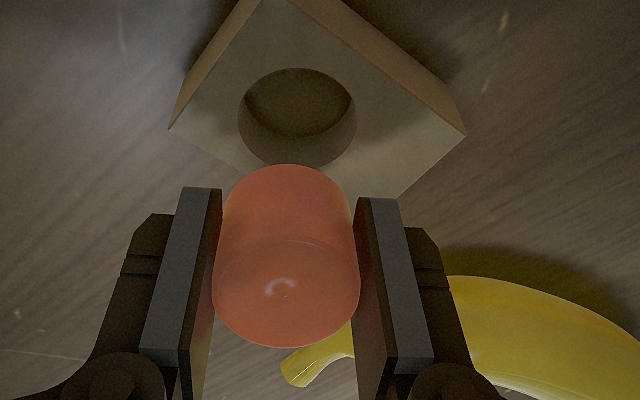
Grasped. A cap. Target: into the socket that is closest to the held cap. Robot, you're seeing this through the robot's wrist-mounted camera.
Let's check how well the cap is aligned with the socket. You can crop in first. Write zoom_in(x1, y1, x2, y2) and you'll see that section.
zoom_in(30, 0, 410, 380)
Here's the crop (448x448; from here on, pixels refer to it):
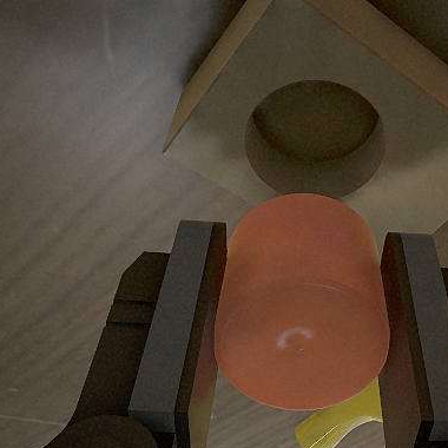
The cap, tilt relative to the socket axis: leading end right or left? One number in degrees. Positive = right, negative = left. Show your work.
Leading end at (303, 260)
20 mm back along its center line: (302, 329)
If it were straight, that would be at (301, 344)
The difference has a component of 0.9 px right
At about 6.4 px/mm, that's 0.9 / 6.4 = 0.1 mm
Its tail end leans asin(0.1 / 20) = 0° that way
=> 0
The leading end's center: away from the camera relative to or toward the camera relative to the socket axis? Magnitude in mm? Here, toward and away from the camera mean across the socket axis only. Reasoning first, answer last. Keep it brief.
Leading end at (303, 260), socket at (315, 144)
Gap along the axis ≈ 23.3 mm
Pushed straight in, it lands at (305, 184)
Its miss has a component of 40.3 px away from the camera
Scale that way ≈ 4.1 px/mm
Offset = 40.3 / 4.1 = 9.8 mm
=> 9.8 mm away
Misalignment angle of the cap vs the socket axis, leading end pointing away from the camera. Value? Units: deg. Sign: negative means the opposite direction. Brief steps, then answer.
Leading end at (303, 260)
20 mm back along its center line: (302, 329)
If it were straight, that would be at (301, 344)
The difference has a component of 14.5 px toward the camera
At about 4.26 px/mm, that's 14.5 / 4.26 = 3.4 mm
Its tail end leans asin(3.4 / 20) = 10° that way, so its leading end points away from the camera
=> 10
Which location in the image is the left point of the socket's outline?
(244, 143)
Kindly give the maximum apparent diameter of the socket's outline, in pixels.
141
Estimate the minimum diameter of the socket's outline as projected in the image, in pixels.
121
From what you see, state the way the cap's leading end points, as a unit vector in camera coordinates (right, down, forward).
[-0.04, -0.50, 0.86]
